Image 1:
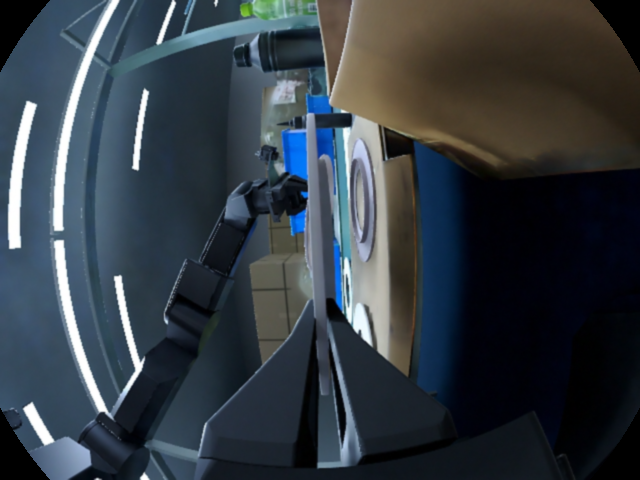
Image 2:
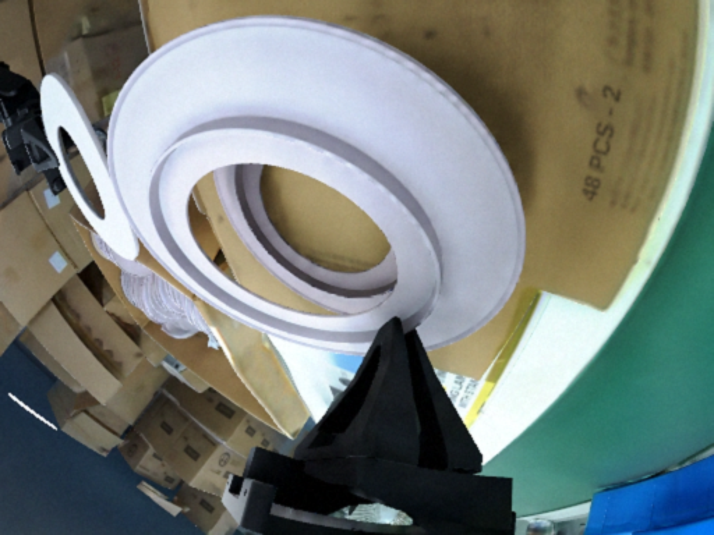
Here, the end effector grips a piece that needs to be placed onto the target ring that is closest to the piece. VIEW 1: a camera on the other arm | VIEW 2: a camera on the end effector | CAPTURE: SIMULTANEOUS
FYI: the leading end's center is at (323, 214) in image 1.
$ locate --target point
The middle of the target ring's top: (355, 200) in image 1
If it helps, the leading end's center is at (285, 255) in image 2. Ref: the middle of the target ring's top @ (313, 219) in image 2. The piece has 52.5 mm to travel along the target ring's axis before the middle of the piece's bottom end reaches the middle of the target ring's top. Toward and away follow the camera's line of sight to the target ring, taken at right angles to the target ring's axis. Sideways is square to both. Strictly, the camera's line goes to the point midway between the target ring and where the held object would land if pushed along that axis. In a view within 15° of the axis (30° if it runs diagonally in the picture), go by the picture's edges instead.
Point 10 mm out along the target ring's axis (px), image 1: (349, 200)
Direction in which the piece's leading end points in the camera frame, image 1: [0.97, 0.12, -0.19]
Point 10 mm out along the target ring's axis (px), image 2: (304, 228)
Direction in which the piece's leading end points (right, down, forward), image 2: [0.23, -0.78, 0.59]
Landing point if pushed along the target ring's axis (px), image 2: (340, 199)
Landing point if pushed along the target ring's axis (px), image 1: (354, 212)

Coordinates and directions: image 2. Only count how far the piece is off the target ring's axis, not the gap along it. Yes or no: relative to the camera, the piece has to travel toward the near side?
No

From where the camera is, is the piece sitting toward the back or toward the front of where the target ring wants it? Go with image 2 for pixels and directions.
front

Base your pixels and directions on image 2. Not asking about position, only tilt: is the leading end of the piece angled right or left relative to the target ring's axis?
Left

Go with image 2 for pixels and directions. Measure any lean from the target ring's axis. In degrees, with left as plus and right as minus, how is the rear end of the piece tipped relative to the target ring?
-15°

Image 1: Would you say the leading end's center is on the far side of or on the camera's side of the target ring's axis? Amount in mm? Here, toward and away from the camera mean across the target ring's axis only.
Far side, 20.2 mm

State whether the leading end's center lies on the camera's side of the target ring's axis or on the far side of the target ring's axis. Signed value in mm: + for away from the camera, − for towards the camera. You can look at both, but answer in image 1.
+20.2
